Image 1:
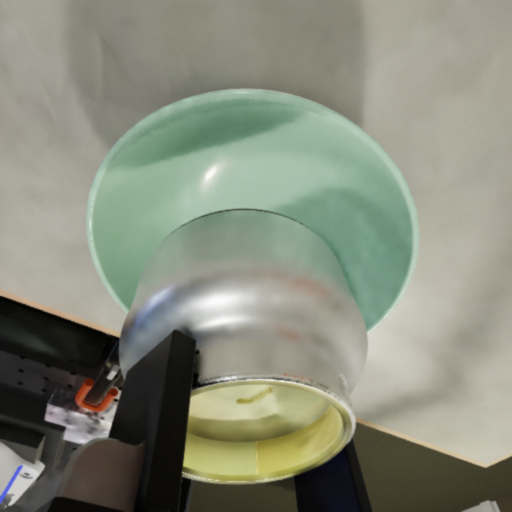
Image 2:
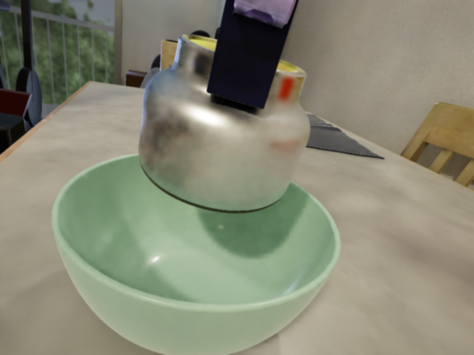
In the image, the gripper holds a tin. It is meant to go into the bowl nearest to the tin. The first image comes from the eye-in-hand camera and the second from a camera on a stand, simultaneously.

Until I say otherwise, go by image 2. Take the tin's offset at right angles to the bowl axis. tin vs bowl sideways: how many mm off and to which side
1.0 mm, right
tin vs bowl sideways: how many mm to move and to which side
1.0 mm, left
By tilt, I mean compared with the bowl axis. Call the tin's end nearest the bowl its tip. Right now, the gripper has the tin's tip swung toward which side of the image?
Left
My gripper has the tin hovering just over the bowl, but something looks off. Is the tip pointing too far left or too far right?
Too far left.
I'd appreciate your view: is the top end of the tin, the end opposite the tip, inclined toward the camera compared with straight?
Yes
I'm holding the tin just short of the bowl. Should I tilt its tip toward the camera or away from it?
Toward the camera.
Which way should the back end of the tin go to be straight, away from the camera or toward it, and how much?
Away from the camera, 6 degrees.
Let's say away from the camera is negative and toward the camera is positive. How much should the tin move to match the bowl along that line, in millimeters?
+1.7 mm
